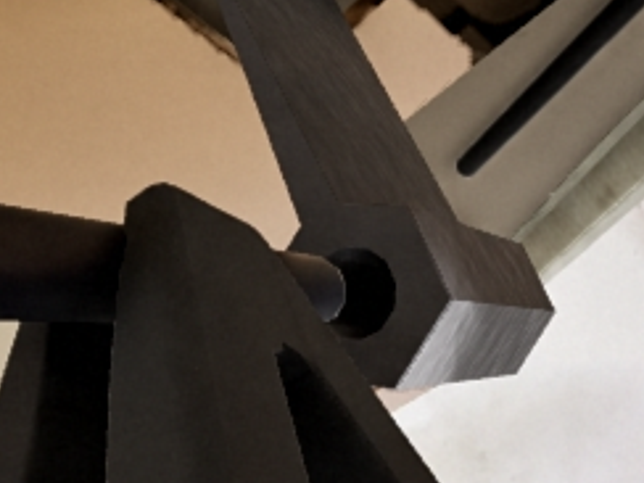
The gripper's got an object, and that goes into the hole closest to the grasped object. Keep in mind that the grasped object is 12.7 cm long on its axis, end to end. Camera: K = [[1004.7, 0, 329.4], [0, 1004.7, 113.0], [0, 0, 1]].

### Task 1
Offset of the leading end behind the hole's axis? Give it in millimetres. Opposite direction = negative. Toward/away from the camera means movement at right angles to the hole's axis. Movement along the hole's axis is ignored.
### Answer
-3

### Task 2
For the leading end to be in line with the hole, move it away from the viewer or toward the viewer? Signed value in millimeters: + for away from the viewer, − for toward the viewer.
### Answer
3
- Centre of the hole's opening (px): (352, 292)
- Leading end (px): (319, 292)
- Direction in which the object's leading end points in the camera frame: [0.41, 0.20, 0.89]
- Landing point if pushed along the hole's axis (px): (374, 297)
